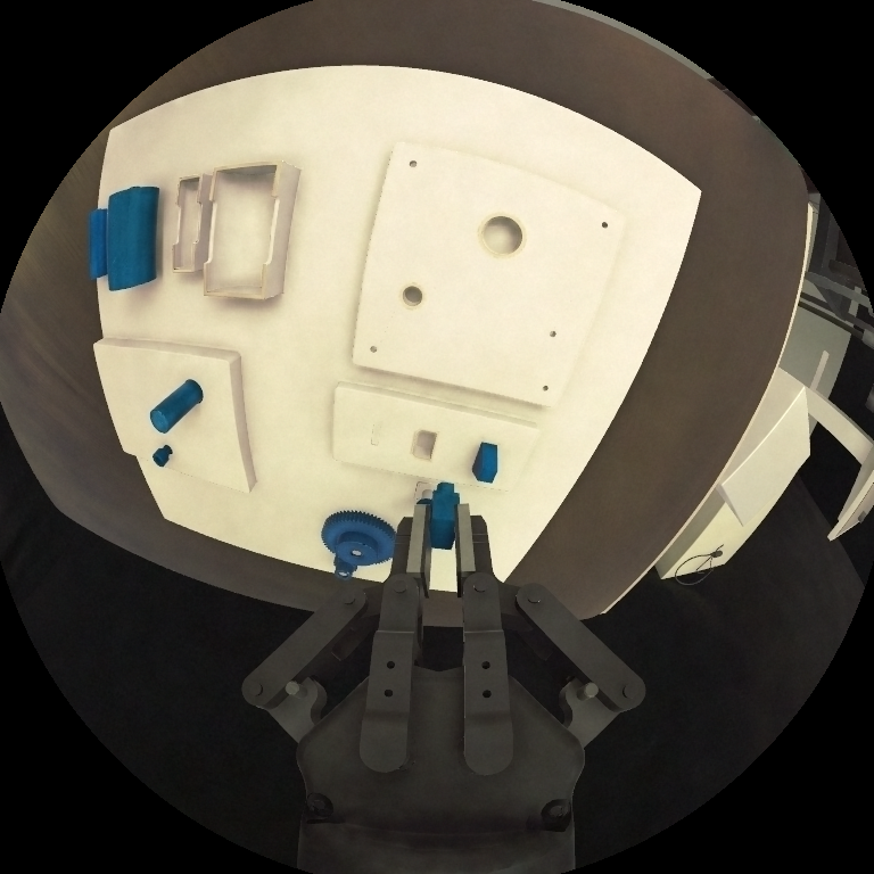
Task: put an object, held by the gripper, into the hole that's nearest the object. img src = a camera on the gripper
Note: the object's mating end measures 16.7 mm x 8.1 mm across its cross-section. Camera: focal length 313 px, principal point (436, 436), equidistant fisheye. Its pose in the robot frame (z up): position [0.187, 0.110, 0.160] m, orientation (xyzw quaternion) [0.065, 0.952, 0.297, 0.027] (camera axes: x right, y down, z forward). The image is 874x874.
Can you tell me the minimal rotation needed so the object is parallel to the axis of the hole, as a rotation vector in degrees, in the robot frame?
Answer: [-1, -1, 0]

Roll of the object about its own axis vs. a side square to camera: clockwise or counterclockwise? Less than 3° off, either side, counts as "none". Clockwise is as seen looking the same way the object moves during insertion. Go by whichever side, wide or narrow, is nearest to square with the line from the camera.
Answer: Clockwise

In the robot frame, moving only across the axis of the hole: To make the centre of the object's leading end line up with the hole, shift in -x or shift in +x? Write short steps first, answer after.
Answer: Move right ≈ -11.1 mm, along [-0.98, 0.17, 0.00]
Move away from the camera ≈ -4.8 mm, along [0.17, 0.98, 0.00]
x: -11.1 × -0.98 + -4.8 × 0.17 = 10.1 mm
Answer: +x

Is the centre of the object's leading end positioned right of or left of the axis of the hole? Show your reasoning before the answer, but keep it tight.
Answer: Leading end at (443, 494), hole at (423, 445)
Gap along the axis ≈ 34.0 mm
Pushed straight in, it lands at (443, 452)
Its miss has a component of 19.3 px right
Scale that way ≈ 1.73 px/mm
Offset = 19.3 / 1.73 = 11.2 mm
Answer: Right

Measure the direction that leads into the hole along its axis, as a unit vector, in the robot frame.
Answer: [0.00, 0.00, -1.00]

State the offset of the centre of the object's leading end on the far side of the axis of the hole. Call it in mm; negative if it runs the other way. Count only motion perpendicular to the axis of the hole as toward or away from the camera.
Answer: 4.8

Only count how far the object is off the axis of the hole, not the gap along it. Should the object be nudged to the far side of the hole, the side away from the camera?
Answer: No

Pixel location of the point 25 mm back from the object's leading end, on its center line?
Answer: (442, 533)

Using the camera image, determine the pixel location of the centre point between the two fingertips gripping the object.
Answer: (442, 528)

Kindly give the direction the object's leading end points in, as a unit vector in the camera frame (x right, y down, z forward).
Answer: [0.03, -0.55, 0.84]

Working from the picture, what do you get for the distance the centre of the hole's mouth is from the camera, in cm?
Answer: 17.9 cm

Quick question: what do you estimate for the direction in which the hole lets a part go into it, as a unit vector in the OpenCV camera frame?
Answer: [0.01, -0.57, 0.82]

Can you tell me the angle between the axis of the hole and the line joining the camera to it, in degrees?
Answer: 36°

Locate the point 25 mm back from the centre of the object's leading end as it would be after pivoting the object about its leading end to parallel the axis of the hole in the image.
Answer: (443, 534)

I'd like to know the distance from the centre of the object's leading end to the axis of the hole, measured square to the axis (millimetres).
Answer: 12.1 mm
